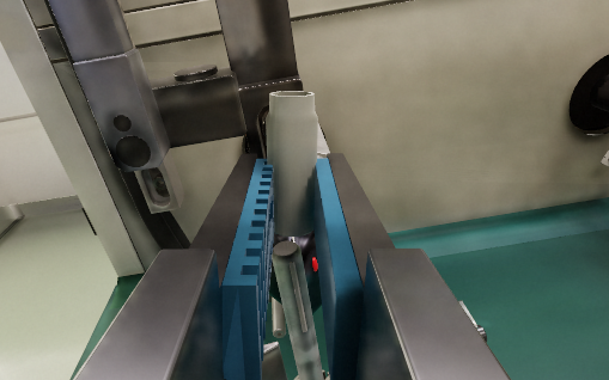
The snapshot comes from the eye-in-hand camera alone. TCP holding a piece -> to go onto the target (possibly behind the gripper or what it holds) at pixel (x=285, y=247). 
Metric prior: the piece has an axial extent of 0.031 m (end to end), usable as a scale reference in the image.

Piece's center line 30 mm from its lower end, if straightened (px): (269, 101)
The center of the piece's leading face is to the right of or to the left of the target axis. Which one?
Right
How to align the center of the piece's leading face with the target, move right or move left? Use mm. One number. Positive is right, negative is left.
-2.6
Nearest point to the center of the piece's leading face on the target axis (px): (281, 229)
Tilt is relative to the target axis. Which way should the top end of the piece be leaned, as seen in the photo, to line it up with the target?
Left
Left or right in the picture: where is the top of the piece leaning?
Right
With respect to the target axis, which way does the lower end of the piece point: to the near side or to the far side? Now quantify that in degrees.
Near side, 7 deg
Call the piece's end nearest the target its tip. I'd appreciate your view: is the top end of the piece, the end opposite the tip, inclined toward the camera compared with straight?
No
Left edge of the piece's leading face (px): (268, 228)
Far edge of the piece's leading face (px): (289, 217)
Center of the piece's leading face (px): (292, 226)
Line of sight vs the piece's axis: 64 deg
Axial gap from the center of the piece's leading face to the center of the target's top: 5.6 mm
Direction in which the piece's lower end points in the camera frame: [0.00, 0.92, 0.39]
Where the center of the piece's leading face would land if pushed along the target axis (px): (295, 245)
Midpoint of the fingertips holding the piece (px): (292, 189)
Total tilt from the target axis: 11 deg
